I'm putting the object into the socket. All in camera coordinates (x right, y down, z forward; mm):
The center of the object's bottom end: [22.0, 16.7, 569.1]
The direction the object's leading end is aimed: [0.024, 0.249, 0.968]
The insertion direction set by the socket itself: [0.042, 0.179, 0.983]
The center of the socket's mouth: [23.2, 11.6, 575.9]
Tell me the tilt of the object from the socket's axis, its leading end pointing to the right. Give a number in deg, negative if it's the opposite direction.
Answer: -1
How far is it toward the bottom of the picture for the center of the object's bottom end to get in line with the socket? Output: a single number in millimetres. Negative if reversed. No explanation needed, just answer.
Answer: -6.2
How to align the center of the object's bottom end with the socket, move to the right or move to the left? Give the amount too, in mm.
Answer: Right, 0.9 mm
